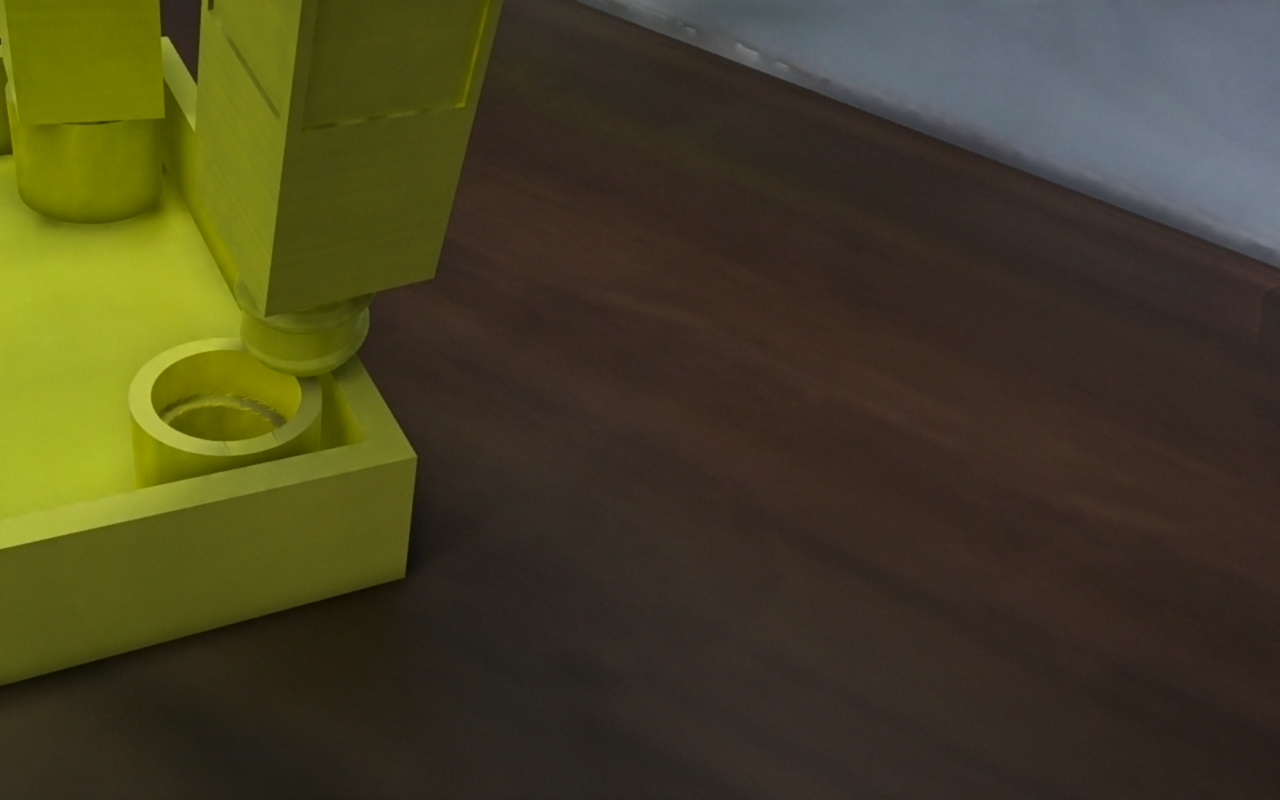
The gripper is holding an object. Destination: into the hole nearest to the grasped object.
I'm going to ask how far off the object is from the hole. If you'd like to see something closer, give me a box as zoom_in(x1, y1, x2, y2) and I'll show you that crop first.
zoom_in(0, 0, 640, 640)
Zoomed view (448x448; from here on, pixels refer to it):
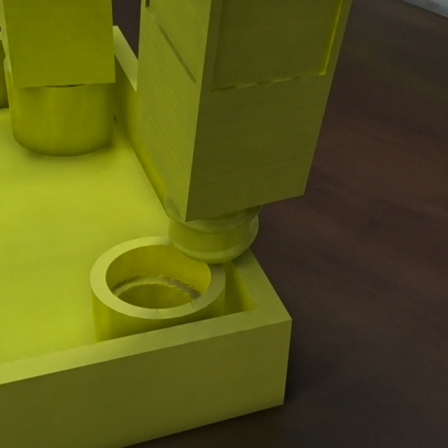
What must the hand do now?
Tilt the object's rear end 4° left and 11° away from the camera, pivoting on its bottom. Move the object 12.0 mm left and 11.6 mm towards the camera. Then push it straight in.
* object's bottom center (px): (208, 235)
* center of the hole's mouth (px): (159, 275)
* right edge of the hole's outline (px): (211, 275)
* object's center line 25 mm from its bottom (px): (219, 165)
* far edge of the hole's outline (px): (160, 244)
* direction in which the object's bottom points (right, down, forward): [-0.29, 0.63, 0.72]
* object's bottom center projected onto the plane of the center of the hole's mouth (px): (208, 247)
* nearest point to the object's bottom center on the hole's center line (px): (158, 263)
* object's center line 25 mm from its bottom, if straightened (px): (210, 152)
